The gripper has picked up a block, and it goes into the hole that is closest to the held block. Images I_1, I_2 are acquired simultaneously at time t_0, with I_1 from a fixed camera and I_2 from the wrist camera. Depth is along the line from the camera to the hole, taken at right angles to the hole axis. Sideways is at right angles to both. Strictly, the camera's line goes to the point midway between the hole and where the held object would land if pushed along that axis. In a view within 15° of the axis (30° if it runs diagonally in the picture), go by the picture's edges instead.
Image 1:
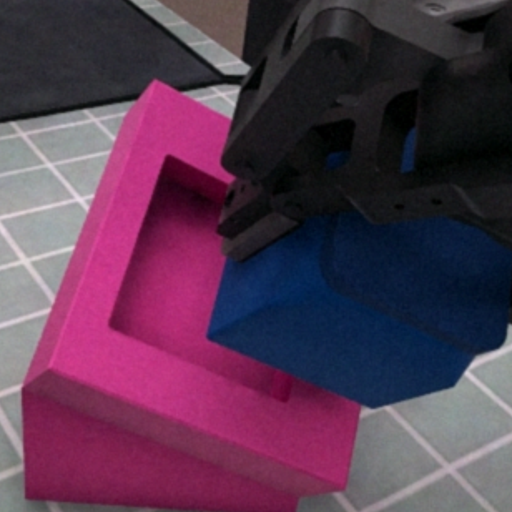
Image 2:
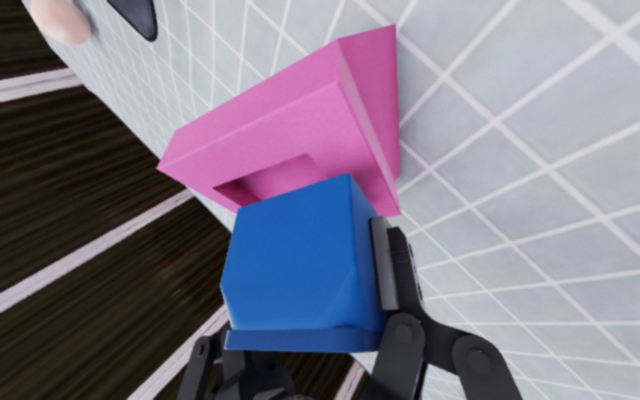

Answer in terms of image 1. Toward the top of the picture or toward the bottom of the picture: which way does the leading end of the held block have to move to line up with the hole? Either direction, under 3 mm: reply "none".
up
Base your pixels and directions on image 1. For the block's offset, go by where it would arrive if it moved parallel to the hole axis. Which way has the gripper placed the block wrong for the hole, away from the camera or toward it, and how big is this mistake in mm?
Away from the camera, 14.4 mm.
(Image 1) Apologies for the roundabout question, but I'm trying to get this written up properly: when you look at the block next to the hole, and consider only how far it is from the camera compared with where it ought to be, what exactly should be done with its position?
Move it closer to the camera
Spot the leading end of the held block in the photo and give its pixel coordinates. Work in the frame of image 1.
(311, 286)
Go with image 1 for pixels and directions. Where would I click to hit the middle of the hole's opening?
(225, 276)
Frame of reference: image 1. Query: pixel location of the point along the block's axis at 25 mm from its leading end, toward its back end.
(356, 263)
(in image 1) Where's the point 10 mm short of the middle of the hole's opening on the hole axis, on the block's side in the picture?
(239, 267)
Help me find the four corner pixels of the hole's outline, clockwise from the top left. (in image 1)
(166, 152), (326, 233), (287, 404), (106, 326)
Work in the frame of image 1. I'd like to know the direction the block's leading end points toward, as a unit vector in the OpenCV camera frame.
[-0.45, 0.33, 0.83]
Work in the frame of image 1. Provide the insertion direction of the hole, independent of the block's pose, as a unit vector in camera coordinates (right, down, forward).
[-0.44, 0.33, 0.84]
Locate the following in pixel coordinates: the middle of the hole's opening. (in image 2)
(289, 200)
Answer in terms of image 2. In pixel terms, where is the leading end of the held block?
(318, 219)
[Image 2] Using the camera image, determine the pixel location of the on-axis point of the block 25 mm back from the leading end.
(318, 264)
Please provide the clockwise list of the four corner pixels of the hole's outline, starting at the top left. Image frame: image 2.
(211, 187), (307, 152), (355, 212), (278, 229)
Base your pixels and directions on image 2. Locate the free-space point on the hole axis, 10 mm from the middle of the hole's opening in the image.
(287, 214)
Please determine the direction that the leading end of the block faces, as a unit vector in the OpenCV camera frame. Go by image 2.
[0.01, -0.85, 0.53]
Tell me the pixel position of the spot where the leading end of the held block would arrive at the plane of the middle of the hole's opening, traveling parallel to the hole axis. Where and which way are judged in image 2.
(319, 192)
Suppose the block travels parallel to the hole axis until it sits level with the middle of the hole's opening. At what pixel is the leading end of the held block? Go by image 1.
(282, 301)
